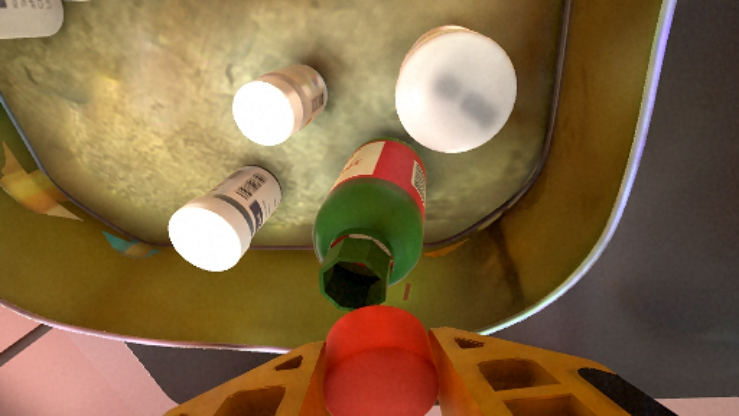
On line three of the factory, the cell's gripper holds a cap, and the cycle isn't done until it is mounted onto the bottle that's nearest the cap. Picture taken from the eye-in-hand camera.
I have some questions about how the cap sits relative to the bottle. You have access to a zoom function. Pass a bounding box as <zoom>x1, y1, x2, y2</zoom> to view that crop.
<zoom>280, 210, 480, 410</zoom>
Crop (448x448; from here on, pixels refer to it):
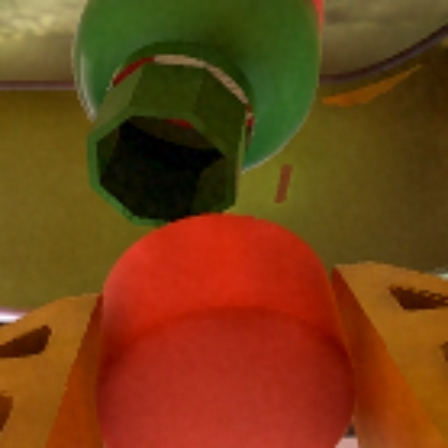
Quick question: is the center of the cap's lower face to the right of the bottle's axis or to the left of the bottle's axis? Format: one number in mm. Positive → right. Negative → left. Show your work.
Leading end at [216, 305], bottle at [160, 171]
Gap along the axis ≈ 16.7 mm
Pushed straight on, it lands at [233, 206]
Its miss has a component of 79.9 px right
Scale that way ≈ 7.35 px/mm
Offset = 79.9 / 7.35 = 10.9 mm
Answer: +10.9
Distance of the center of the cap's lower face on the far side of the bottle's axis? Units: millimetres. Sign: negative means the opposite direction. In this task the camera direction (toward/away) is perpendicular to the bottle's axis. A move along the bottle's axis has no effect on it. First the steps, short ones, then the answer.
Leading end at [216, 305], bottle at [160, 171]
Gap along the axis ≈ 16.7 mm
Pushed straight on, it lands at [233, 206]
Its miss has a component of 15.9 px to the far side
Scale that way ≈ 5.55 px/mm
Offset = 15.9 / 5.55 = 2.9 mm
Answer: +2.9
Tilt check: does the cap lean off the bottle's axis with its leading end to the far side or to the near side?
far side
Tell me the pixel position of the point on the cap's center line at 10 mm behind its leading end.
[223, 374]
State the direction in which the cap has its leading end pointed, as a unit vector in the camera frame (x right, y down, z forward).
[-0.06, -0.39, 0.92]
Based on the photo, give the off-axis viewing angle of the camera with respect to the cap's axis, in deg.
44
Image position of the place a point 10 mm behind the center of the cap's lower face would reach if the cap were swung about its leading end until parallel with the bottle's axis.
[203, 379]
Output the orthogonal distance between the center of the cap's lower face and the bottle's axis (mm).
11.2
